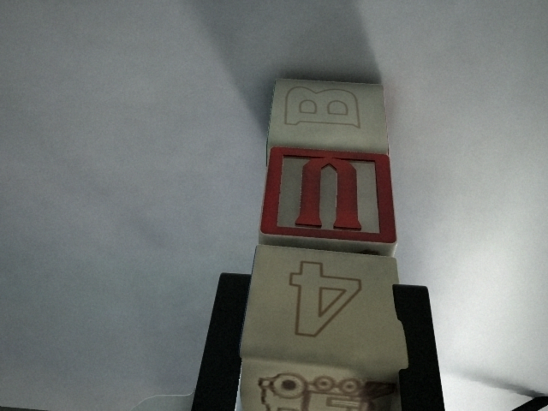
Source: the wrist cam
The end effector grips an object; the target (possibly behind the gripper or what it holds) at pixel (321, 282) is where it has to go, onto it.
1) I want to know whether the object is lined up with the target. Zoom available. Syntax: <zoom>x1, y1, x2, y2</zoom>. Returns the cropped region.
<zoom>160, 91, 480, 411</zoom>
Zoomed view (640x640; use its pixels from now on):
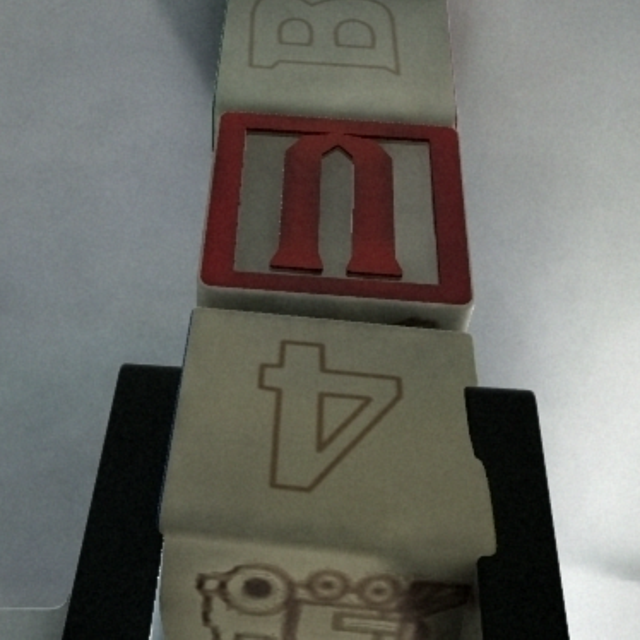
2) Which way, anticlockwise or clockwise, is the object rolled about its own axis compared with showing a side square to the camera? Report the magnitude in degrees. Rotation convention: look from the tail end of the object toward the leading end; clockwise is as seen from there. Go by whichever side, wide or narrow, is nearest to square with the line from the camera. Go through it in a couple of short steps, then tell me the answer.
Across its leading end, its midline runs from (188, 389) to (450, 414)
Square to the camera, that would run from (189, 395) to (451, 408)
So it's rolled about 4° clockwise
Final answer: 4° clockwise
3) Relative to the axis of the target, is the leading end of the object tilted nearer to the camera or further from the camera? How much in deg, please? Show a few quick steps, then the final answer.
If it were straight, the object would be seen about 55° from end-on
It's seen about 47° from end-on
Its tail end leans 55 - 47 = 8° nearer to the camera, so its leading end points further from the camera
Final answer: 8° further
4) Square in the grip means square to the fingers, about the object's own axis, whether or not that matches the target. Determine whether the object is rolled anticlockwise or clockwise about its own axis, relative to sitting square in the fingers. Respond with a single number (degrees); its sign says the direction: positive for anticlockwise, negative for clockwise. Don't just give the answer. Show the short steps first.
Across its leading end, its midline runs from (188, 389) to (450, 414)
Square in the fingers, that would run from (188, 392) to (451, 411)
So it's rolled about 2° clockwise
Final answer: -2
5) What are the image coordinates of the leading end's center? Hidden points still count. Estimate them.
(319, 401)
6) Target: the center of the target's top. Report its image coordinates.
(323, 382)
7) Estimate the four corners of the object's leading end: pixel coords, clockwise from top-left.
(192, 299), (473, 325), (430, 492), (186, 468)
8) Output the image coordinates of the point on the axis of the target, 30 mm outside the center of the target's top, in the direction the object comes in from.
(316, 632)
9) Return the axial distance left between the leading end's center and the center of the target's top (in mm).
2.8
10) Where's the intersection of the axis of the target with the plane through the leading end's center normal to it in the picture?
(322, 402)
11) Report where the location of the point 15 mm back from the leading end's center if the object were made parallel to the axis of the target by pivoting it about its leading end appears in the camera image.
(315, 520)
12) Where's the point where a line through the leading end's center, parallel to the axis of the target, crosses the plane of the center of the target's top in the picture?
(319, 381)
